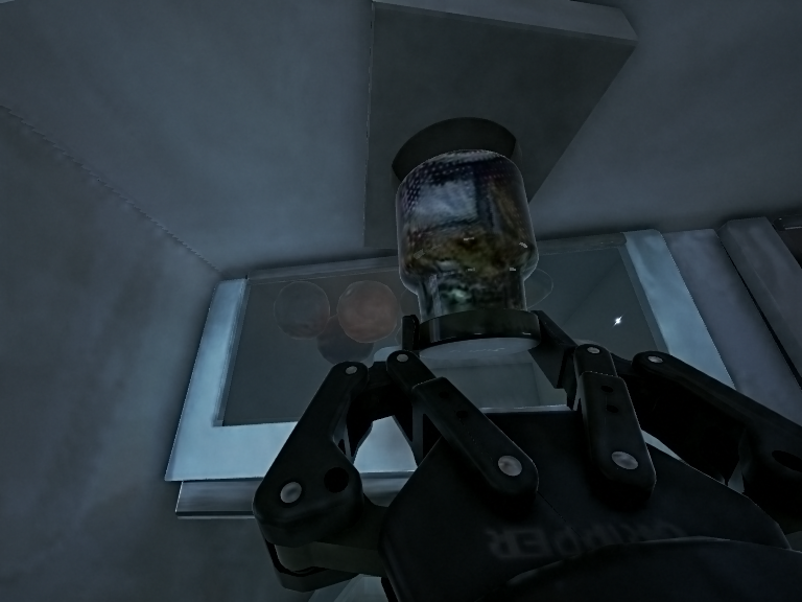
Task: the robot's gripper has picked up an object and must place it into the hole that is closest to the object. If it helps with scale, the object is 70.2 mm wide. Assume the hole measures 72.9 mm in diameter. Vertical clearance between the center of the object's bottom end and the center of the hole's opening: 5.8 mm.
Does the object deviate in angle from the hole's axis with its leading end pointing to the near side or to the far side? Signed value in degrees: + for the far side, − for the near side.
-7
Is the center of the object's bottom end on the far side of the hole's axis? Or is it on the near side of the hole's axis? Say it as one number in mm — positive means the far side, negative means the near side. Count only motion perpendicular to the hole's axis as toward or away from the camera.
5.2
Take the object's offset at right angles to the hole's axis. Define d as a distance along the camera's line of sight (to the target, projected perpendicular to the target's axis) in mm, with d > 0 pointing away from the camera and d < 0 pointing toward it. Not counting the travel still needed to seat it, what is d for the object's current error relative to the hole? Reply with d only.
5.2
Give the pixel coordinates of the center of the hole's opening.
(454, 178)
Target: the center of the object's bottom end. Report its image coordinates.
(456, 192)
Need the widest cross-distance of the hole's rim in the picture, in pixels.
135 px
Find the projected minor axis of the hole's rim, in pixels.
100 px
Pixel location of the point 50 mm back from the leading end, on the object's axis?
(466, 273)
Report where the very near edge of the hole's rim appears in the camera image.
(446, 119)
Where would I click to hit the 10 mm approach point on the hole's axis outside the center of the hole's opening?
(456, 191)
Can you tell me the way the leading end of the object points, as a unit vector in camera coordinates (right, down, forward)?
[-0.05, -0.95, 0.32]
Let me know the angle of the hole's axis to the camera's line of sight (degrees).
45 degrees
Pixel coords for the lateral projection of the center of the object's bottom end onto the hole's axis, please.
(455, 185)
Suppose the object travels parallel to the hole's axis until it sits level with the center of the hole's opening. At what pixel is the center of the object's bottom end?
(455, 185)
